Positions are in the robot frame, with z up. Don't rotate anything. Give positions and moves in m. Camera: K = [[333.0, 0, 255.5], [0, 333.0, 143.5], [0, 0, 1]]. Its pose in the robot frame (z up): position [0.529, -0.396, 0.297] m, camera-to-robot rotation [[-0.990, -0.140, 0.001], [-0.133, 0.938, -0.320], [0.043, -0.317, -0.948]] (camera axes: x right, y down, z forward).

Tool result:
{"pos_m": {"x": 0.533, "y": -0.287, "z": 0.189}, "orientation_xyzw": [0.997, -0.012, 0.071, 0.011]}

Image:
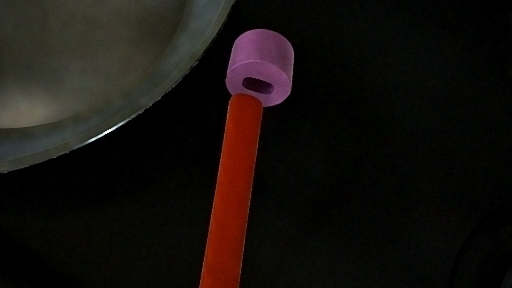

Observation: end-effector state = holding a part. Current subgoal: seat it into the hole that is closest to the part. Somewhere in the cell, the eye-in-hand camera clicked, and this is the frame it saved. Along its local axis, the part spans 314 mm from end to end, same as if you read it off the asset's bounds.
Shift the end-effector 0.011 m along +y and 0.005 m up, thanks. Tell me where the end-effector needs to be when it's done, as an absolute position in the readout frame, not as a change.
{"x": 0.533, "y": -0.276, "z": 0.194}
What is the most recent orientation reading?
[0.997, -0.012, 0.071, 0.011]
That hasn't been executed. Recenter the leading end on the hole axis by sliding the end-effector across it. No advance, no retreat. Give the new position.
{"x": 0.529, "y": -0.285, "z": 0.182}
